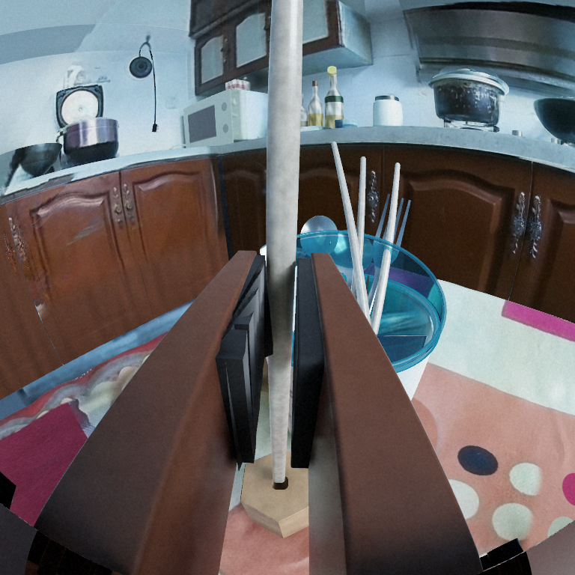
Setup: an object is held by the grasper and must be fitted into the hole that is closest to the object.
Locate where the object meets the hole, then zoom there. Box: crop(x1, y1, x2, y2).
crop(220, 430, 320, 530)
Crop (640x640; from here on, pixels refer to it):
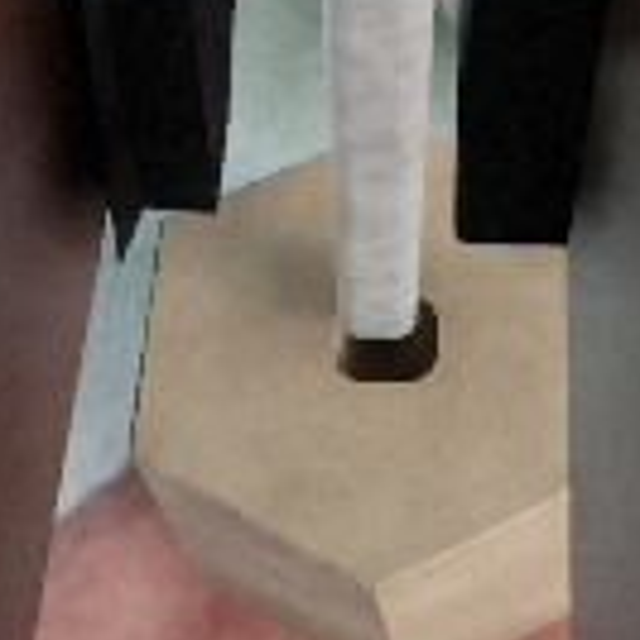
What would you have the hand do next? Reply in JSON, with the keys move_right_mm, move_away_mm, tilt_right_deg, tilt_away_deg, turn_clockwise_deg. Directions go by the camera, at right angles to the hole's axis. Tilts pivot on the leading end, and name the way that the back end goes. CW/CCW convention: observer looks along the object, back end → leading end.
{"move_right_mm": 0.2, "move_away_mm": -0.9, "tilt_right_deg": -3, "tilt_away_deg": 7, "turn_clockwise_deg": 0}
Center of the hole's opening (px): (385, 338)
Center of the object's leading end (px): (377, 307)
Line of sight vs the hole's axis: 25°
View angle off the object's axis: 19°
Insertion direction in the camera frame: [0.05, 0.90, 0.43]
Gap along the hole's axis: 5.6 mm
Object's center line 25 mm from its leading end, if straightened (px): (353, 178)
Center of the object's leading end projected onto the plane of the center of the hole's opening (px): (381, 331)
